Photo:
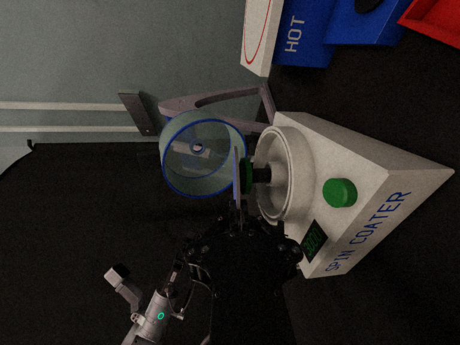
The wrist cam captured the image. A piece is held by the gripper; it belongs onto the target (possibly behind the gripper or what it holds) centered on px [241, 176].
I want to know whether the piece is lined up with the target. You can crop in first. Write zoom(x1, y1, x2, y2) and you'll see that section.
zoom(190, 140, 300, 250)
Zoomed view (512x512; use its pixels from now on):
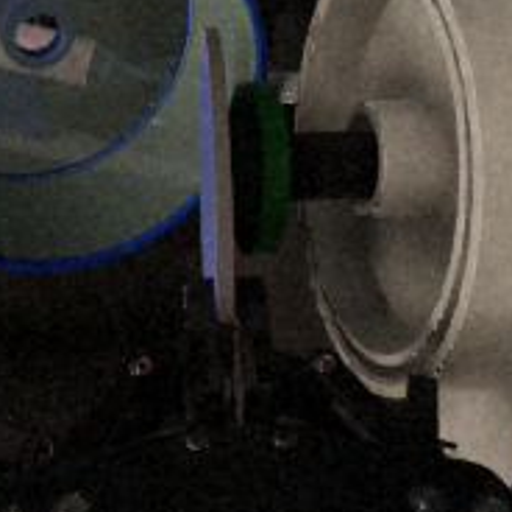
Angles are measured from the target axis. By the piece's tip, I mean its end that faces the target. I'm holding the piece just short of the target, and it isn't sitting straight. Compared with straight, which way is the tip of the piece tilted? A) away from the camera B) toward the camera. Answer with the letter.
B
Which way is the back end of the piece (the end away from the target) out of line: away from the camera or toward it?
Away from the camera
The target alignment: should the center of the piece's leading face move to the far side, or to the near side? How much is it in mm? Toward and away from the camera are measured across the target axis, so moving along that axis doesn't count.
Unclear from this view: somewhere between 12 mm to the near side and 5 mm to the far side. A closer look or another angle would help.
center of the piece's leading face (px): [219, 209]
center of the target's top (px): [241, 167]
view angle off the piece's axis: 86.7°
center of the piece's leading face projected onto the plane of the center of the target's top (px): [244, 209]
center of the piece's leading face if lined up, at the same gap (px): [216, 168]
